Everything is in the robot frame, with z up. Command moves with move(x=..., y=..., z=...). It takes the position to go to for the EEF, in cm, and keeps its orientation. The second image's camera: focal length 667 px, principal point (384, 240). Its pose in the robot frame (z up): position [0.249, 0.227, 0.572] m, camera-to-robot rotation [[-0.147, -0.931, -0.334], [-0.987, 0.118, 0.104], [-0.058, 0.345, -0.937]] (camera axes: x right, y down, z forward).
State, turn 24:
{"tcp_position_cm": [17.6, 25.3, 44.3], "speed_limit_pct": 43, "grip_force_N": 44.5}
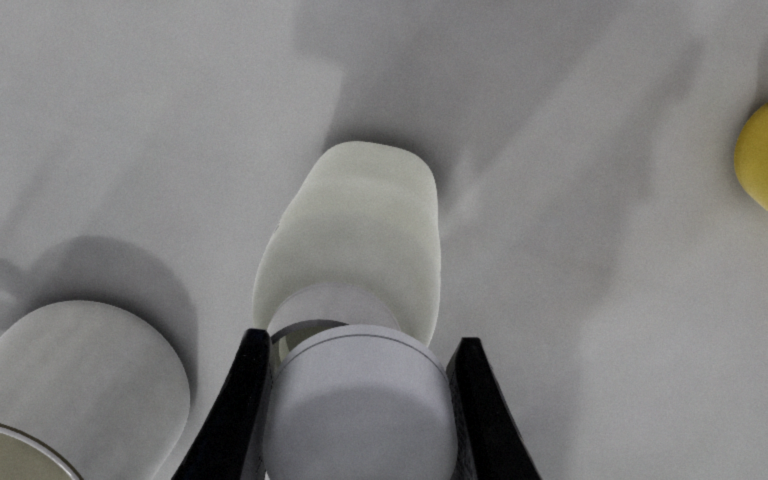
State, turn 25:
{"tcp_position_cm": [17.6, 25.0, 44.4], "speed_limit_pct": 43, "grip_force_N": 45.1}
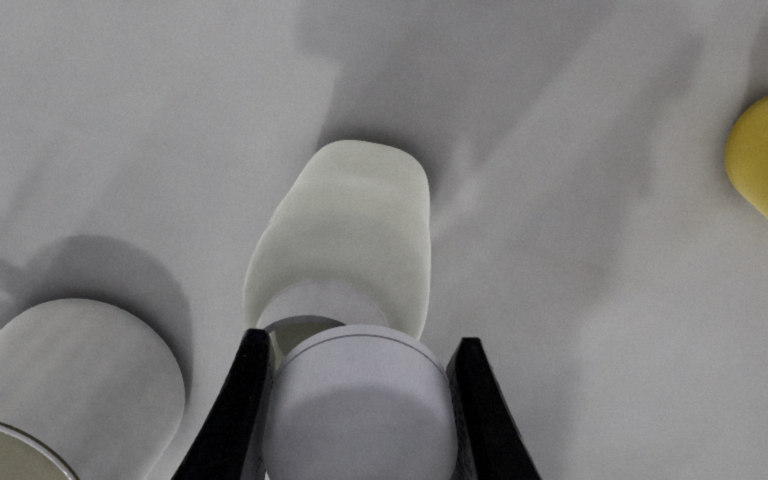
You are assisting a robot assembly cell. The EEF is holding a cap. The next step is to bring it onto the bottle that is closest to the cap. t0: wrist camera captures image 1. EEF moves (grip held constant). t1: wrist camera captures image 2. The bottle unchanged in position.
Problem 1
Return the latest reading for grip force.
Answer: 45.1 N

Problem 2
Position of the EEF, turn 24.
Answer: [17.6, 25.3, 44.3]
